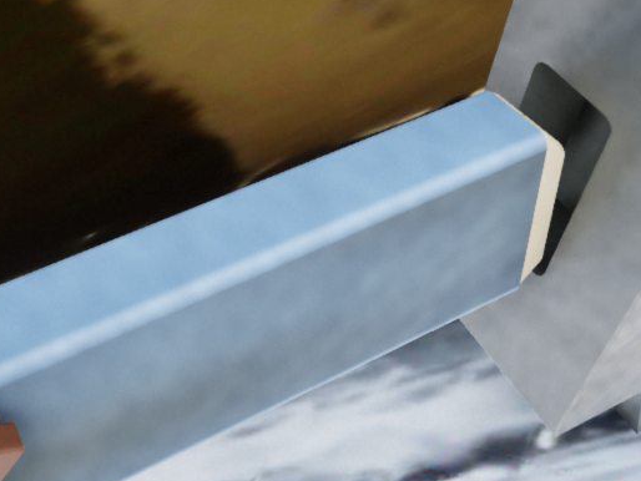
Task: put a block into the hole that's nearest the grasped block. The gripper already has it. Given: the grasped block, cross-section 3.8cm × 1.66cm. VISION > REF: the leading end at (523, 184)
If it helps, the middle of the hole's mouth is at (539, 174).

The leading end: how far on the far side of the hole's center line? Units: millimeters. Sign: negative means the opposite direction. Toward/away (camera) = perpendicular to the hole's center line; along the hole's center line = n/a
2
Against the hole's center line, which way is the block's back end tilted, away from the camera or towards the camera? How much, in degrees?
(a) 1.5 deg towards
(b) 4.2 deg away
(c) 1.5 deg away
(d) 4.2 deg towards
b
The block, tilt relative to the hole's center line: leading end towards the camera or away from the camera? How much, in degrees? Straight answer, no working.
towards, 4.2 deg
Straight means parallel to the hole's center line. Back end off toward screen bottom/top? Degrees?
Toward screen bottom, 2.7°
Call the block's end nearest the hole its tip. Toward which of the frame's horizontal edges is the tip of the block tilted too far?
Toward the top edge
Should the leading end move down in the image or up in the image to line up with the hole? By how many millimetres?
up, 1 mm
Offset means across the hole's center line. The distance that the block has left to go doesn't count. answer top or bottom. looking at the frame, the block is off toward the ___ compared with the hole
bottom
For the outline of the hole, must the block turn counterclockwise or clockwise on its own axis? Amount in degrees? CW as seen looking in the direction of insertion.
clockwise, 6.6 deg
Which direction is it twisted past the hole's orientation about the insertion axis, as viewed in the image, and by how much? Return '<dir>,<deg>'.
counterclockwise,6.6
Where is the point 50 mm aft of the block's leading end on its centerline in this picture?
(282, 292)
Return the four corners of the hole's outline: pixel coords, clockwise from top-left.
(538, 56), (615, 124), (540, 281), (480, 214)
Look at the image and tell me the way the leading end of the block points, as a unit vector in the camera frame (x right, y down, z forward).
[0.88, -0.36, 0.31]
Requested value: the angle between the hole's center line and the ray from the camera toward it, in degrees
51.9 deg
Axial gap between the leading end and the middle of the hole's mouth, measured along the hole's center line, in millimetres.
2 mm
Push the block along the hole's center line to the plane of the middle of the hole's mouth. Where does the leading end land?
(534, 180)
